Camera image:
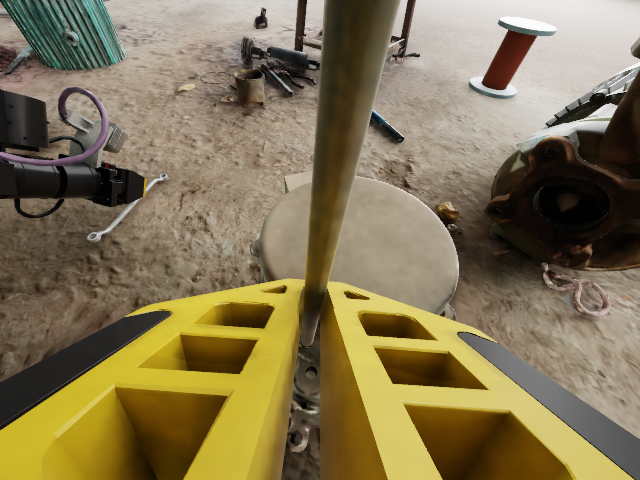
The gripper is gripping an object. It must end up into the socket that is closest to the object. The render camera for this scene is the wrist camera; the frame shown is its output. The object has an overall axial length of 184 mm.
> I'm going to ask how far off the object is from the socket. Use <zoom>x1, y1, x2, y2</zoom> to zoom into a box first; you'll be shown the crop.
<zoom>250, 290, 350, 390</zoom>
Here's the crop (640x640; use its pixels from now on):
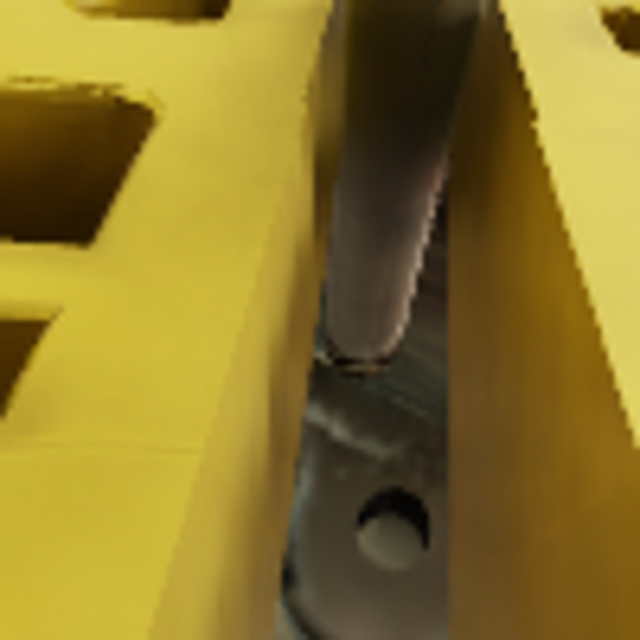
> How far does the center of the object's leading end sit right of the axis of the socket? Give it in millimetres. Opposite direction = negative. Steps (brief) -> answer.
Bottom at (361, 343), socket at (393, 528)
Gap along the axis ≈ 21.9 mm
Pushed straight in, it lands at (353, 420)
Its miss has a component of 42.4 px left
Scale that way ≈ 12.31 px/mm
Offset = 42.4 / 12.31 = 3.4 mm
Answer: -3.4
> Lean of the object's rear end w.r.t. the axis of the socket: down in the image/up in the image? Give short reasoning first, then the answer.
Bottom at (361, 343)
50 mm back along its center line: (397, 119)
If it were straight, that would be at (389, 36)
The difference has a component of 81.2 px down in the image
At about 19.97 px/mm, that's 81.2 / 19.97 = 4.1 mm
Its rear end leans asin(4.1 / 50) = 5° that way, so its bottom points up in the image
Answer: Down
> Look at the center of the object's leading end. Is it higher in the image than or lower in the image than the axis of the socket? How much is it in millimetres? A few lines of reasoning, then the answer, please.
Bottom at (361, 343), socket at (393, 528)
Gap along the axis ≈ 21.9 mm
Pushed straight in, it lands at (353, 420)
Its miss has a component of 107.5 px up in the image
Scale that way ≈ 13.43 px/mm
Offset = 107.5 / 13.43 = 8.0 mm
Answer: 8.0 mm higher
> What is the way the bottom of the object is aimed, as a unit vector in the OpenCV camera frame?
[-0.08, 0.55, 0.83]
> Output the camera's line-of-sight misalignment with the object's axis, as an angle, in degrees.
11
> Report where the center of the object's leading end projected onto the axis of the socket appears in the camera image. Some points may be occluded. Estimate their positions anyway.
(406, 464)
